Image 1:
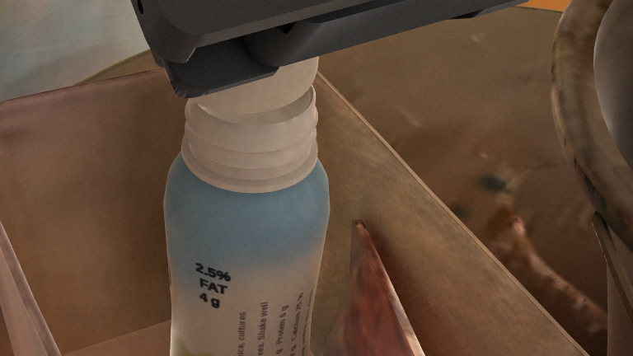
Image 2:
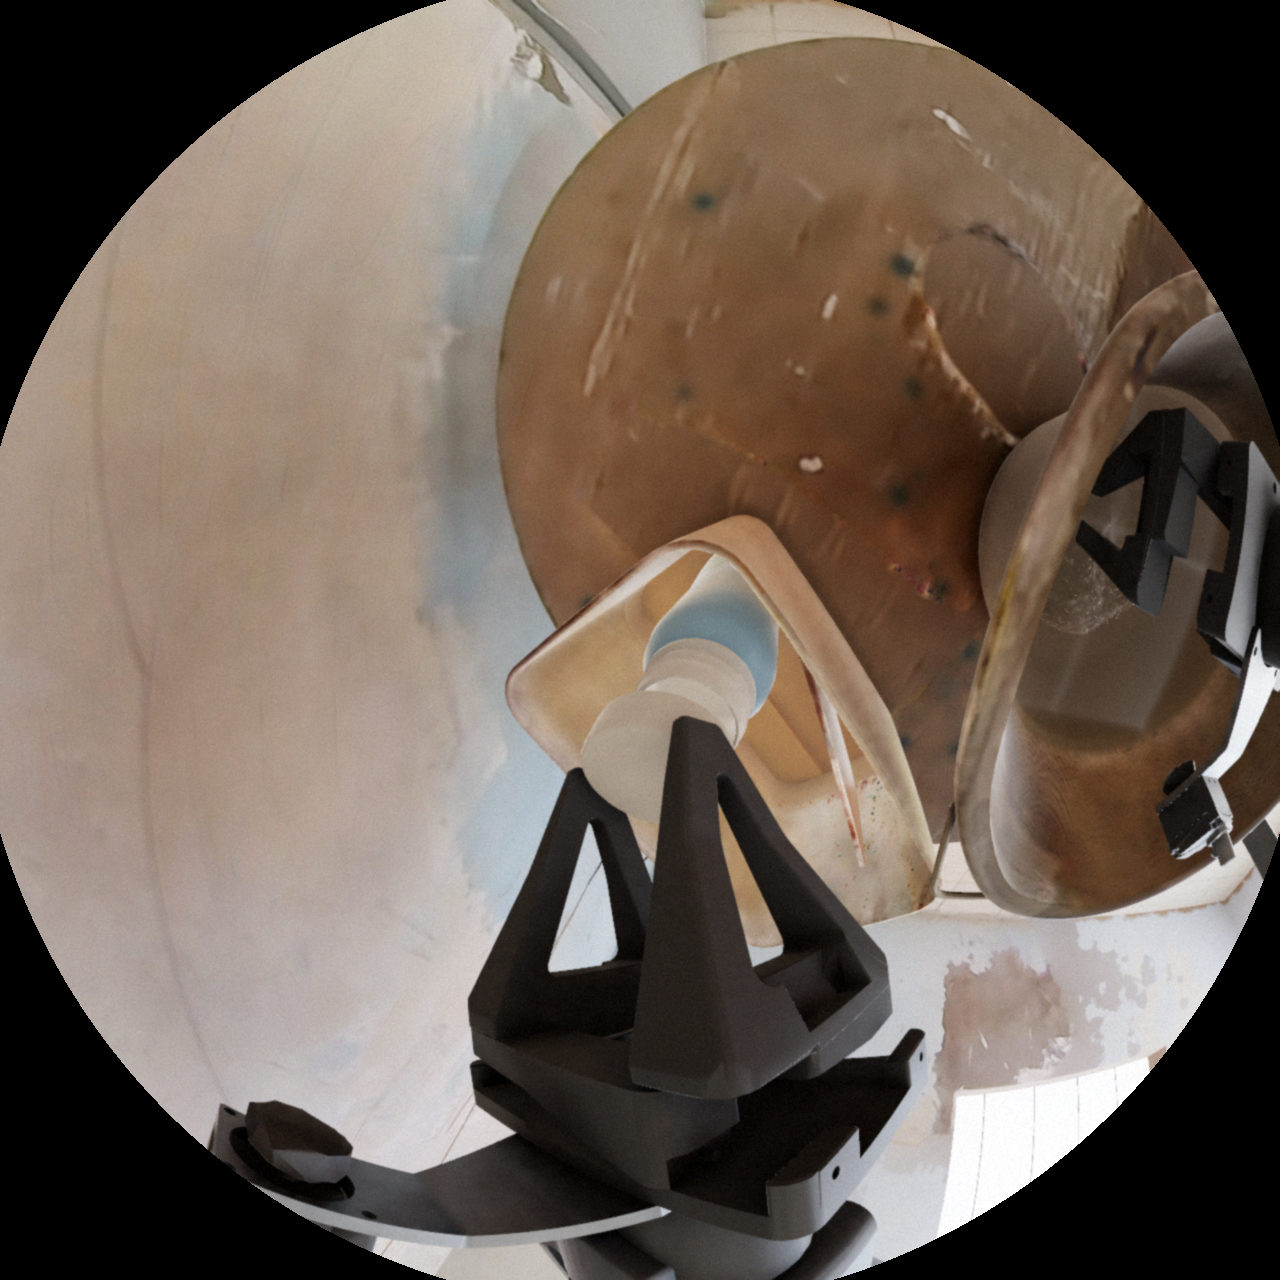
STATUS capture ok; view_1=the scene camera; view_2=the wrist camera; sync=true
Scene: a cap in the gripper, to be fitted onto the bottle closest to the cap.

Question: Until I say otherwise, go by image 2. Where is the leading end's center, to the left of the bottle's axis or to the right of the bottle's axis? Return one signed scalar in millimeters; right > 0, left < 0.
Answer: -2.7

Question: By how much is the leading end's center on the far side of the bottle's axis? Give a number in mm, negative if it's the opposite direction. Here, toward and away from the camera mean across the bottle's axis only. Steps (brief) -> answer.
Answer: Image 2: leading end at (664, 745), bottle at (683, 725)
Image 1: leading end at (240, 63), bottle at (252, 90)
Let g be the gap along the axis, d the offset away from image 2's camera, and s the offset to the right in image 2
s ≈ -2.7 mm
In image 2 it looks 7.6 mm out along the axis: 0.63 g + 0.78 d + 0.01 s = 7.6
In image 1 it looks 7.1 mm out along the axis: 0.84 g - 0.47 d - 0.28 s = 7.1
Solving: g = 9.0 mm, d = 2.5 mm
Answer: 2.5

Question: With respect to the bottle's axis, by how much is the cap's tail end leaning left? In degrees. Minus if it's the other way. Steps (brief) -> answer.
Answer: Leading end at (664, 745)
10 mm back along its center line: (654, 771)
If it were straight, that would be at (653, 767)
The difference has a component of 2.3 px right
At about 3.67 px/mm, that's 2.3 / 3.67 = 0.6 mm
Its tail end leans asin(0.6 / 10) = 3° that way, so its leading end points left
Answer: -3

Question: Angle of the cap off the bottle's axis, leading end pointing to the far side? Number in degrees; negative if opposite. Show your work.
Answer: Leading end at (664, 745)
10 mm back along its center line: (654, 771)
If it were straight, that would be at (653, 767)
The difference has a component of 2.7 px to the far side
At about 2.56 px/mm, that's 2.7 / 2.56 = 1.1 mm
Its tail end leans asin(1.1 / 10) = 6° that way, so its leading end points to the near side
Answer: -6

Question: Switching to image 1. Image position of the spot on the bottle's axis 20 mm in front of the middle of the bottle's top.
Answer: (256, 26)

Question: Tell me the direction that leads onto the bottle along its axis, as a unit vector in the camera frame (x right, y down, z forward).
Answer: [-0.08, 0.79, 0.61]

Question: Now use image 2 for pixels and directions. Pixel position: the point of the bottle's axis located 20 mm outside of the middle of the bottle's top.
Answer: (664, 768)

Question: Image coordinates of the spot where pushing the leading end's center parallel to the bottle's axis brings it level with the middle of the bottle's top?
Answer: (672, 727)

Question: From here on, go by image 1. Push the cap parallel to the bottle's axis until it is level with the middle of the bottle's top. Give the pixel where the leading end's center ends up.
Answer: (239, 91)

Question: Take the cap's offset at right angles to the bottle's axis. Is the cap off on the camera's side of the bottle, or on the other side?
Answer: the camera's side
